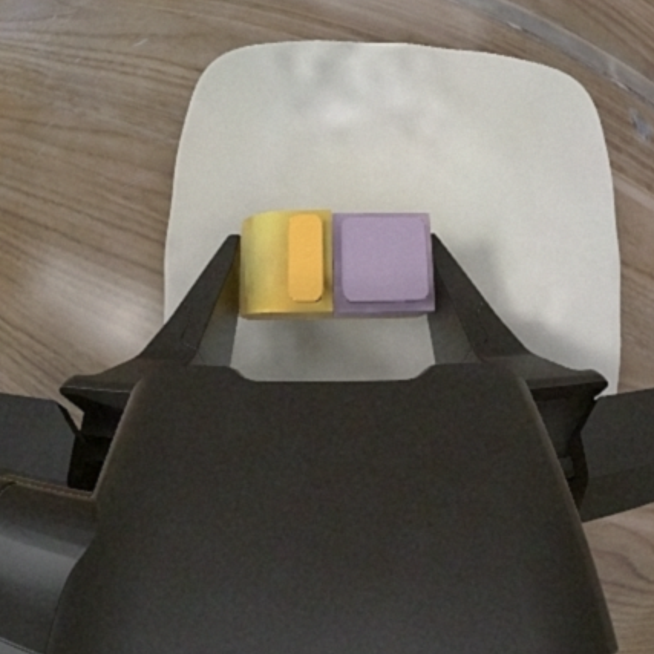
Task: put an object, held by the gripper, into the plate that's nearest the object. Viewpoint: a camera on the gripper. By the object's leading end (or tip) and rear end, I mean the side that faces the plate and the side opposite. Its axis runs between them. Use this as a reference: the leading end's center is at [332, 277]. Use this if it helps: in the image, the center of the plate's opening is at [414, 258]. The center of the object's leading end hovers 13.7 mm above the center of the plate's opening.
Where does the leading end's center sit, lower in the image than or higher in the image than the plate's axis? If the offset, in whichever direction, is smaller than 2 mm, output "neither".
lower
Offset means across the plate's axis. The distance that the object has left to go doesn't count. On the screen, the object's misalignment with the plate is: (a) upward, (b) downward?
(b) downward
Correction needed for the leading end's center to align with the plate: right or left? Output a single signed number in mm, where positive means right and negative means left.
34.7
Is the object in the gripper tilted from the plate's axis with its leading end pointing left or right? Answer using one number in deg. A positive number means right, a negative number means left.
1
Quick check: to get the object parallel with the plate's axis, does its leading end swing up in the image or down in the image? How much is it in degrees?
4° up
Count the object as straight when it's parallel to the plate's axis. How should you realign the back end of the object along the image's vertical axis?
Tilt it down
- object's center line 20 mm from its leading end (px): [332, 267]
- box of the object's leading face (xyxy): [248, 235, 417, 320]
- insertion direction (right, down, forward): [0.02, 0.09, 1.00]
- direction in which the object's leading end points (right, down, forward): [0.03, 0.16, 0.99]
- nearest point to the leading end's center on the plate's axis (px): [421, 253]
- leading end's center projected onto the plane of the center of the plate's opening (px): [331, 280]
